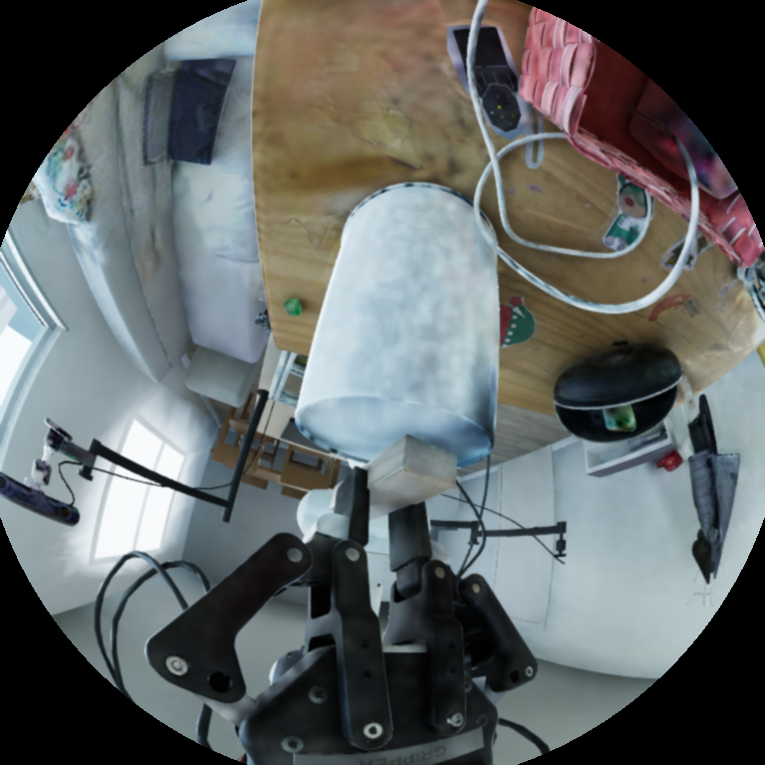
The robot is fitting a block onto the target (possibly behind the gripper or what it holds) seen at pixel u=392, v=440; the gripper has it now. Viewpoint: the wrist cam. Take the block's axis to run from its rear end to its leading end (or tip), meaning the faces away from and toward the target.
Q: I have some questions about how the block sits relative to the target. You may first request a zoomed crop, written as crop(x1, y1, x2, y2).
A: crop(170, 250, 570, 650)
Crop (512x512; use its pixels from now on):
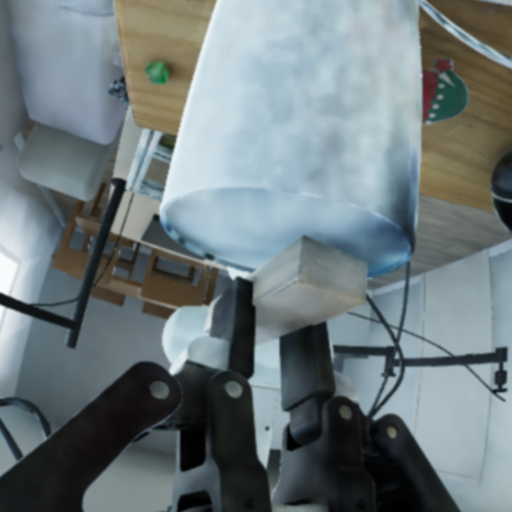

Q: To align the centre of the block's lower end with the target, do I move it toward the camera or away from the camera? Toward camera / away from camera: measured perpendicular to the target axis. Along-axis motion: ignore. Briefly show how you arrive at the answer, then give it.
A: Leading end at (275, 287), target at (285, 243)
Gap along the axis ≈ 9.5 mm
Pushed straight on, it lands at (279, 263)
Its miss has a component of 20.3 px away from the camera
Scale that way ≈ 0.85 px/mm
Offset = 20.3 / 0.85 = 23.9 mm
Answer: toward

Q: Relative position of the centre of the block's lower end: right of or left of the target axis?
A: left

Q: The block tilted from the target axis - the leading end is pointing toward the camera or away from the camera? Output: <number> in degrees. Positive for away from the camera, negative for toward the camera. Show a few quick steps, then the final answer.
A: If it were straight, the block would be seen about 78° from end-on
It's seen about 65° from end-on
Its rear end leans 78 - 65 = 13° toward the camera, so its leading end points away from the camera
Answer: 13
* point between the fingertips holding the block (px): (268, 307)
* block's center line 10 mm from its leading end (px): (271, 311)
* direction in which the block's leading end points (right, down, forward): [0.16, -0.71, 0.68]
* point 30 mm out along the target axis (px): (270, 335)
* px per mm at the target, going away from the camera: 1.0
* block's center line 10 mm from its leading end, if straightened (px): (271, 312)
